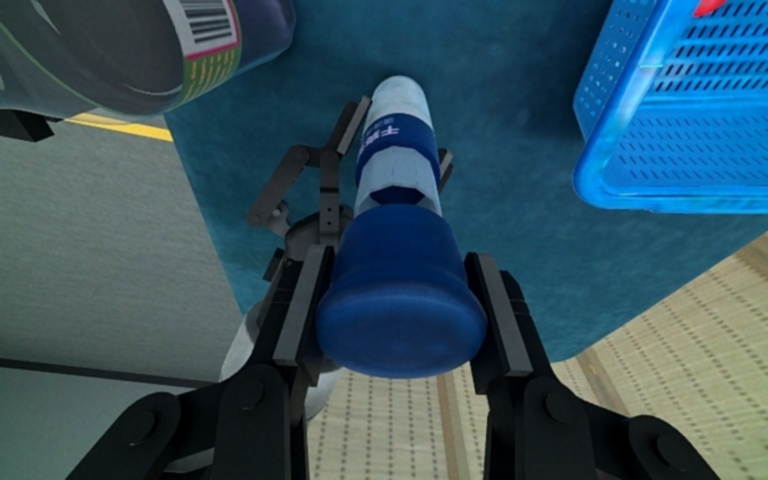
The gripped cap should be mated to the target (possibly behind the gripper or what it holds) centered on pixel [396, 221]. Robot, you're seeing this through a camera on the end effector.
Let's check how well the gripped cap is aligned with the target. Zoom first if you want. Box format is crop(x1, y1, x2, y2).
crop(310, 80, 560, 330)
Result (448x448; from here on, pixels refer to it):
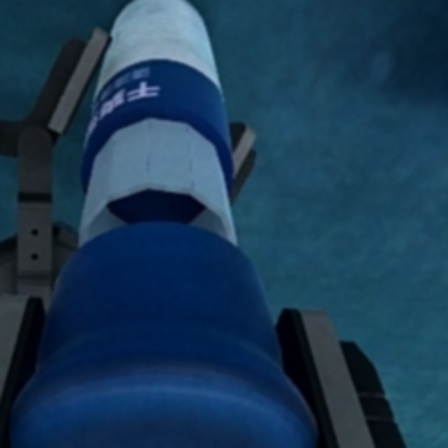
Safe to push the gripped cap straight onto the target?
Yes. It's lined up and straight, so slide it straight on.
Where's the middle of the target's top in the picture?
(155, 253)
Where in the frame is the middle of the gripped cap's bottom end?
(157, 309)
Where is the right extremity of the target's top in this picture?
(236, 254)
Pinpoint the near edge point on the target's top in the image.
(156, 182)
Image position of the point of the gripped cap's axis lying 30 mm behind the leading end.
(158, 432)
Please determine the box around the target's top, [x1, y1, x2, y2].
[77, 182, 237, 309]
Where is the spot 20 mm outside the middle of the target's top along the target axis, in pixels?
(154, 311)
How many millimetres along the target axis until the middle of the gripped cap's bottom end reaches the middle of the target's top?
19.5 mm
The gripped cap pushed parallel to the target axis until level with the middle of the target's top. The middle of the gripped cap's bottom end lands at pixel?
(157, 253)
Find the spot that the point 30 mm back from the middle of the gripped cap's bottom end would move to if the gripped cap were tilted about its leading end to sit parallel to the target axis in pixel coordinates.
(156, 435)
